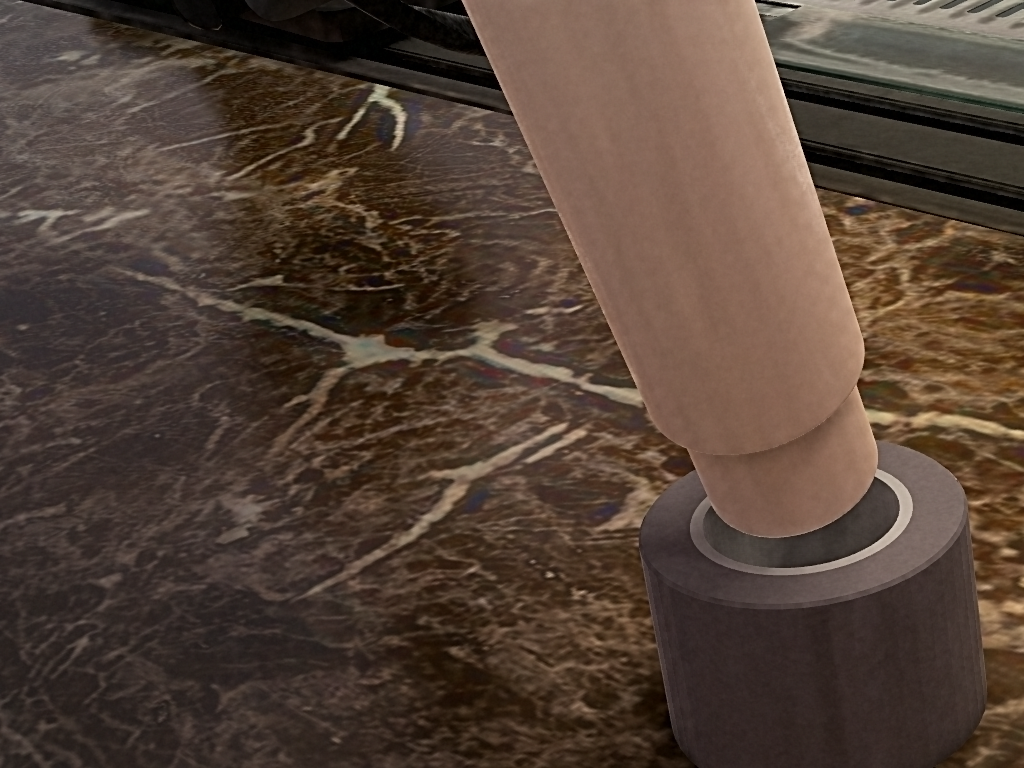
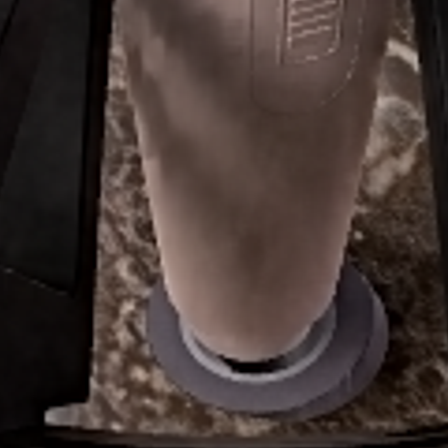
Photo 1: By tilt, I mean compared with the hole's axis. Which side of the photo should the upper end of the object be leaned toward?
The right.
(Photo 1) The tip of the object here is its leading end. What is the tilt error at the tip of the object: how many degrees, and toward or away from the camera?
14.6° away from the camera
